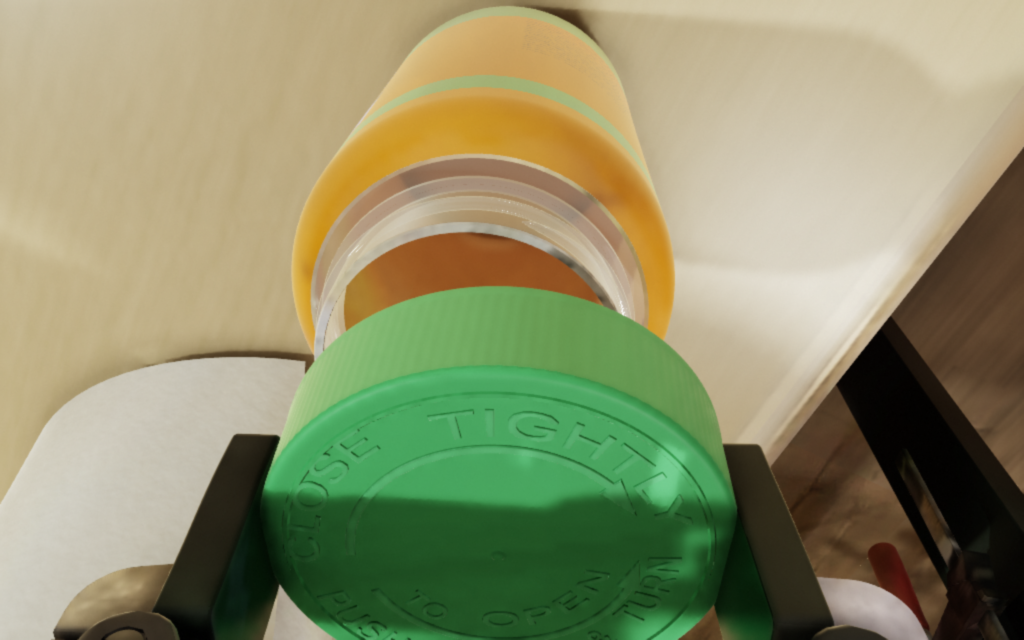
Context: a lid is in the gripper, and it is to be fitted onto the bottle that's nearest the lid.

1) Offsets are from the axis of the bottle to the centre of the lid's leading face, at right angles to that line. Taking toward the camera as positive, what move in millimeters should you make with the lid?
-0.9 mm
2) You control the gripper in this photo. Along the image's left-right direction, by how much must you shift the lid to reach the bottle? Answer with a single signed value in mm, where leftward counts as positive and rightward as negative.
+7.5 mm
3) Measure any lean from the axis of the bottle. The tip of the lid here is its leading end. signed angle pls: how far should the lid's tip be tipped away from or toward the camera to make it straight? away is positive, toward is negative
+8°
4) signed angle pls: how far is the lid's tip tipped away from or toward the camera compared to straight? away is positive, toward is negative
-8°
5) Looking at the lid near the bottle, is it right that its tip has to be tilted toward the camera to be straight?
No
